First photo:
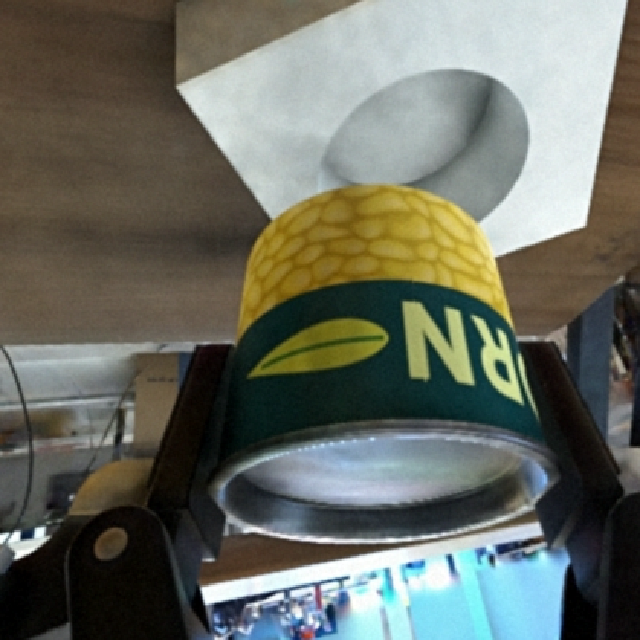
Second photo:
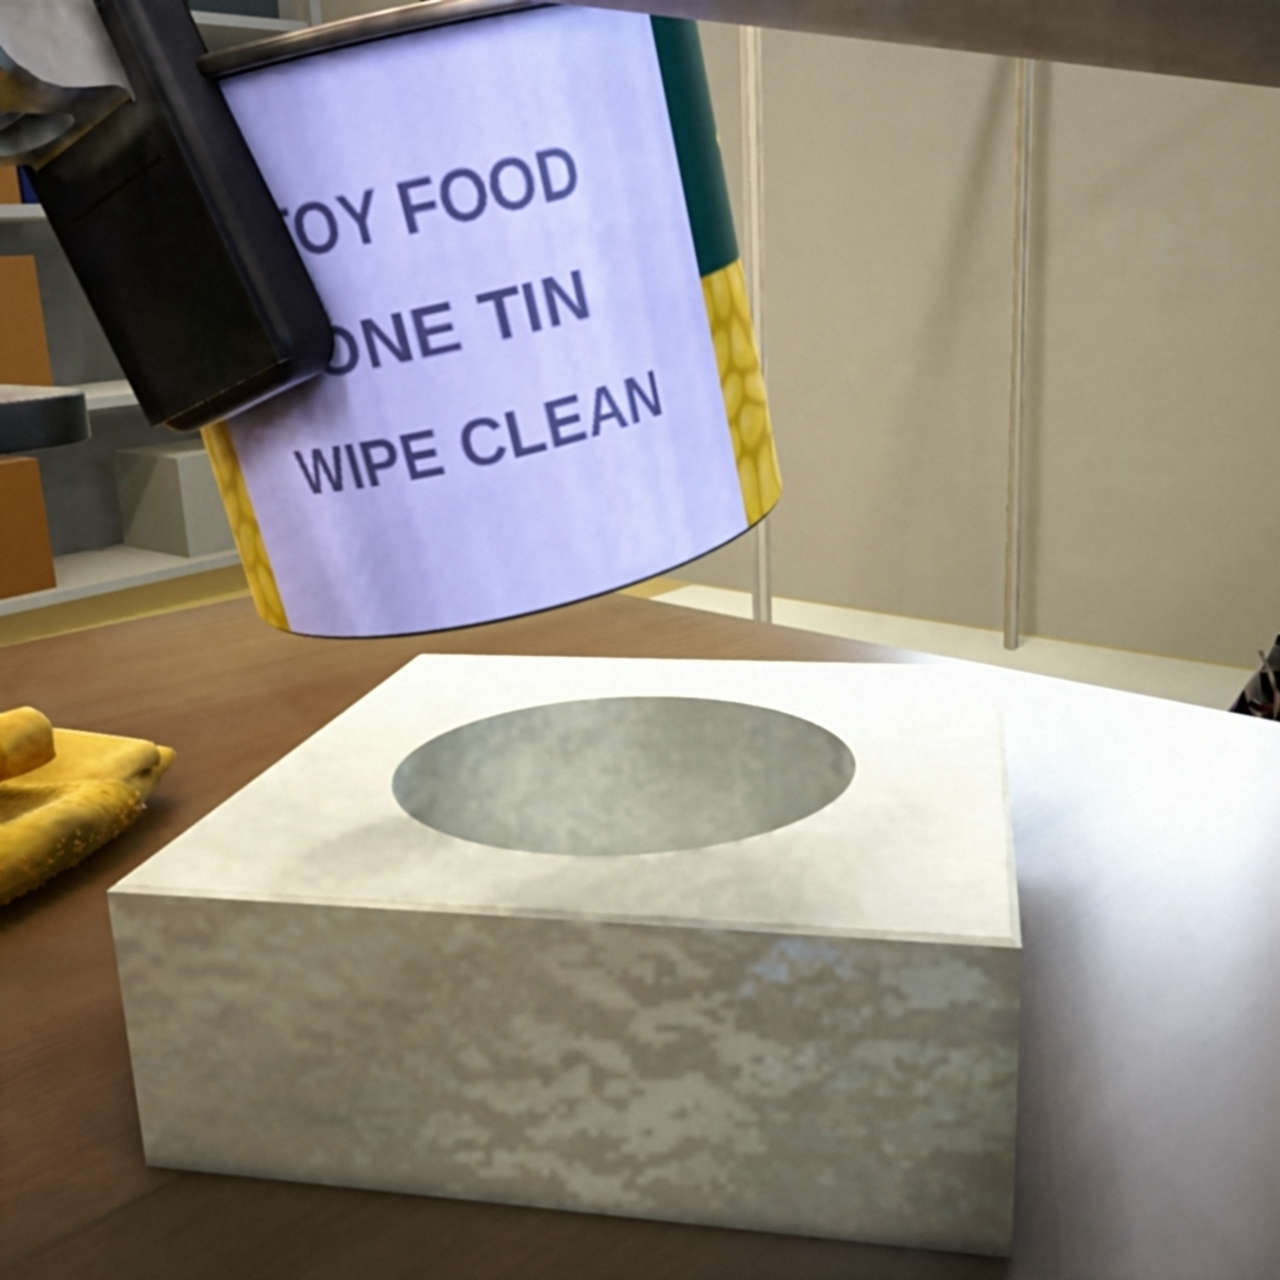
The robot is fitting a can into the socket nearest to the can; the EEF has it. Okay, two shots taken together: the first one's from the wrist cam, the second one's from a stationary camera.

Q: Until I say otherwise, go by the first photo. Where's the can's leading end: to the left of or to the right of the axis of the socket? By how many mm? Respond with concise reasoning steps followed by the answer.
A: Leading end at (371, 288), socket at (423, 178)
Gap along the axis ≈ 36.0 mm
Pushed straight in, it lands at (347, 191)
Its miss has a component of 76.5 px to the left
Scale that way ≈ 3.38 px/mm
Offset = 76.5 / 3.38 = 22.6 mm
Answer: Left, 22.6 mm
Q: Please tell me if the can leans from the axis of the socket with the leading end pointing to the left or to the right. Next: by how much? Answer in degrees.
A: Right, 7 degrees
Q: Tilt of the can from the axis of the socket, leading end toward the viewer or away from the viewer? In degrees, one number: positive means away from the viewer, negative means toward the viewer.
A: 8
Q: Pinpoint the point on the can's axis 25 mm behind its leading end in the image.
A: (376, 368)
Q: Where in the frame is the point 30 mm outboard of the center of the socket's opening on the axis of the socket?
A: (451, 254)
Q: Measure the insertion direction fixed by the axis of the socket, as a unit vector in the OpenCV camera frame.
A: [-0.20, -0.87, 0.46]
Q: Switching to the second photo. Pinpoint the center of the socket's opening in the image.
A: (623, 763)
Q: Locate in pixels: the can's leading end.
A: (521, 540)
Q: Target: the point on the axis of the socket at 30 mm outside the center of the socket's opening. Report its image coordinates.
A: (614, 551)
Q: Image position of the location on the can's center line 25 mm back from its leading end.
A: (469, 331)
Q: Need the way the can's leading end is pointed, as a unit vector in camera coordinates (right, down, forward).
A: [0.21, 0.92, 0.33]
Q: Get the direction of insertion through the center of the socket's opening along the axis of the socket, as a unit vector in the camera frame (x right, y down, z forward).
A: [0.04, 0.97, 0.26]
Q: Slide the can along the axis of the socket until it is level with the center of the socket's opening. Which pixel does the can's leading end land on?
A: (538, 822)
